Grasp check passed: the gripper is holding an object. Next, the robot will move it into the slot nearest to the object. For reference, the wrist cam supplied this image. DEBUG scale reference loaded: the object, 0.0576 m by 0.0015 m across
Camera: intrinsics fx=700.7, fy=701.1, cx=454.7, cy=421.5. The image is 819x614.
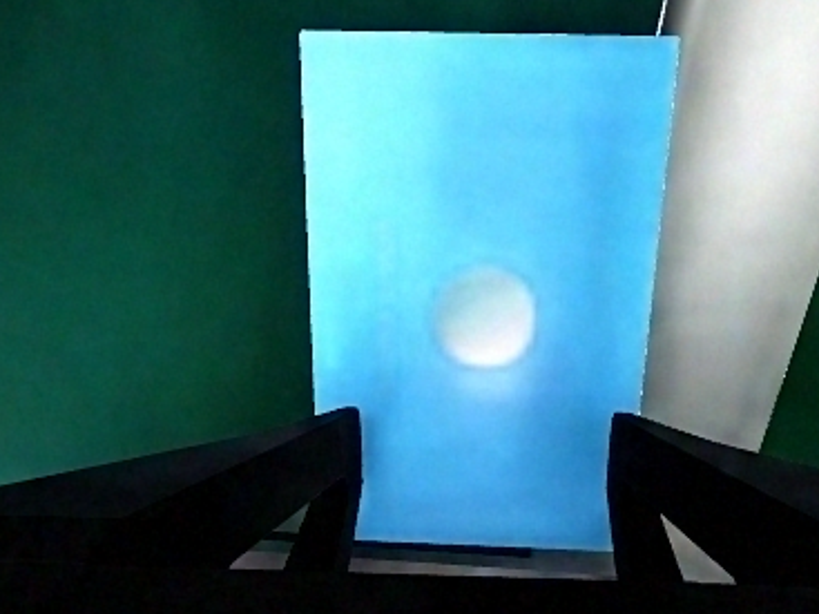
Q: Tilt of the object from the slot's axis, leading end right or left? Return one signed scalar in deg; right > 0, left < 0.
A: -0.9
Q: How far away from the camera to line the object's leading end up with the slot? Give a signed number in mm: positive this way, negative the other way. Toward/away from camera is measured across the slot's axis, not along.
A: 5
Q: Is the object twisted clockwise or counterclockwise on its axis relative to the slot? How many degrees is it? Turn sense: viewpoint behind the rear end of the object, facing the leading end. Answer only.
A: counterclockwise, 4.0°
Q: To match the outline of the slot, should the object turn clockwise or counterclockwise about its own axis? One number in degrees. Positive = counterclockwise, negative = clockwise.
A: -4.0
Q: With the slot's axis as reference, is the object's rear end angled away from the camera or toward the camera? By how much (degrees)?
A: away, 1.4°
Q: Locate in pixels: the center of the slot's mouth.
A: [379, 542]
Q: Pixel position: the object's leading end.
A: [470, 544]
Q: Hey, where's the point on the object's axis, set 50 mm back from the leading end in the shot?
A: [479, 275]
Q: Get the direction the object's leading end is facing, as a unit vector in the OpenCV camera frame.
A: [-0.02, 0.95, 0.31]
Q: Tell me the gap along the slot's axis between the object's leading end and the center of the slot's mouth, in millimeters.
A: 2 mm
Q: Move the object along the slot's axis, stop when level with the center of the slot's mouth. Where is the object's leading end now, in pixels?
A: [470, 554]
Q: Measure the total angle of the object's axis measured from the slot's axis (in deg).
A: 1.6°
